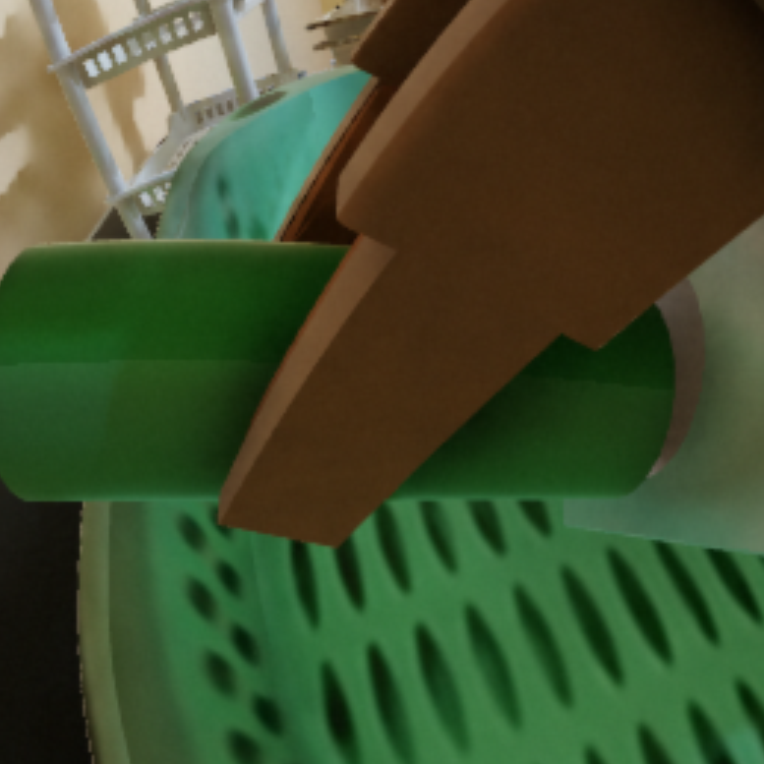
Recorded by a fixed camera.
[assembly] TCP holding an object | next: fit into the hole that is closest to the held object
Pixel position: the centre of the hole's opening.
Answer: (637, 366)
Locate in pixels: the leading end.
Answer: (610, 391)
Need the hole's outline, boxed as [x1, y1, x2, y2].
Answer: [588, 254, 705, 479]
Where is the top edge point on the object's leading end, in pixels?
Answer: (620, 285)
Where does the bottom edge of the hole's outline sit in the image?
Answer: (625, 477)
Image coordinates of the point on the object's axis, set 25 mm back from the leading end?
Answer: (435, 378)
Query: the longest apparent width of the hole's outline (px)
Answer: 226 px
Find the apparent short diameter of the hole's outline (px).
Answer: 115 px
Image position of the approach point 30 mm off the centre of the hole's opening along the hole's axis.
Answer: (431, 347)
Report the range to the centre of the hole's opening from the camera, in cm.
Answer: 8.7 cm
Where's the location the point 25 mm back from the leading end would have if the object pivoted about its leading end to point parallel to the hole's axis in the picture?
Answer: (433, 378)
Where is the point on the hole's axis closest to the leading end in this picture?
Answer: (608, 362)
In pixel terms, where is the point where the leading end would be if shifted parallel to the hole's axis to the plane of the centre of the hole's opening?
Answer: (639, 394)
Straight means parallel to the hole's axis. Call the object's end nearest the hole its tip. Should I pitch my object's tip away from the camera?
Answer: No.
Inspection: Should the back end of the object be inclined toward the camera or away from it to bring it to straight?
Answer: The back end should be inclined 3° away from the camera.
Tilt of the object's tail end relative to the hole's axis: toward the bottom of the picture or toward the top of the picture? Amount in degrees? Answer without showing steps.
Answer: 0°
